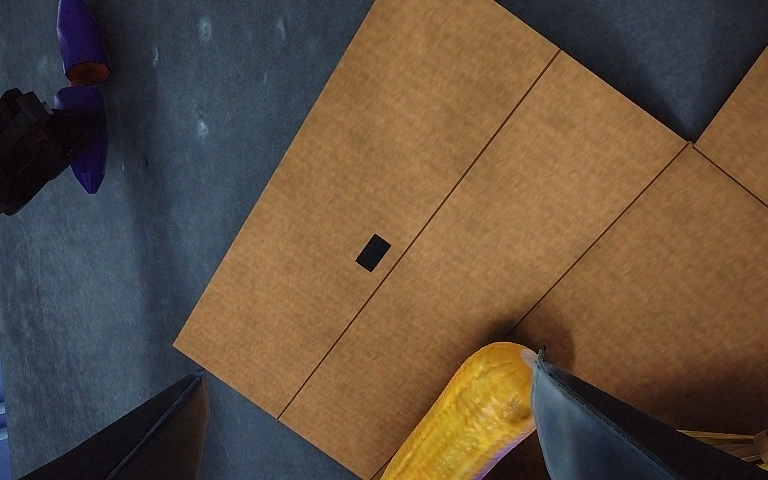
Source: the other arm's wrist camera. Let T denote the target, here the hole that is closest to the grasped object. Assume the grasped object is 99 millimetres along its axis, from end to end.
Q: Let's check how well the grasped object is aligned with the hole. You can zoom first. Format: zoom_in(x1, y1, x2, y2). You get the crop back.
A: zoom_in(20, 30, 120, 130)
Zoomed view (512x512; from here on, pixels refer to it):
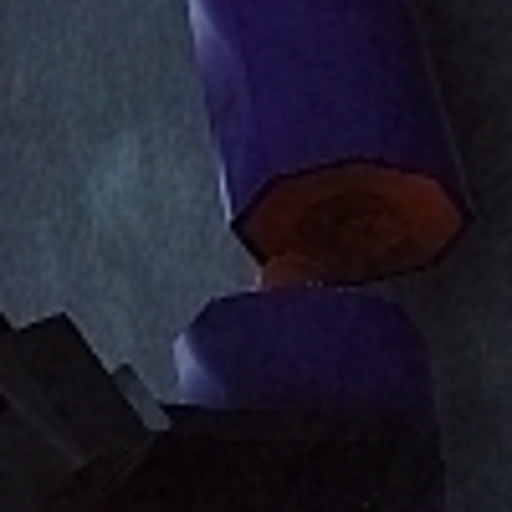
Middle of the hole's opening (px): (354, 223)
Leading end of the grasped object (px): (292, 260)
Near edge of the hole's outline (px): (347, 193)
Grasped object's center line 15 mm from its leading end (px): (303, 343)
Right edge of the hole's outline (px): (410, 216)
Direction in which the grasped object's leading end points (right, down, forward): [-0.24, -0.94, 0.25]
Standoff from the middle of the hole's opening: 3.3 mm
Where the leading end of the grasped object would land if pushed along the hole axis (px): (287, 242)
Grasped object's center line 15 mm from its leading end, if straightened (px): (311, 342)
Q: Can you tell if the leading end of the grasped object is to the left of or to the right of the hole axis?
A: Left
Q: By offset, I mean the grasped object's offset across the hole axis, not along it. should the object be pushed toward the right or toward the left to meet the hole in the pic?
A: toward the right
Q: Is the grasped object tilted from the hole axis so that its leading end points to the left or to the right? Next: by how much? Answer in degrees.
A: Right, 4.8°
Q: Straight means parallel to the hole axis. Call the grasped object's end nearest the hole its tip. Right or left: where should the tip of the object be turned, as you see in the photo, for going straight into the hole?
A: left
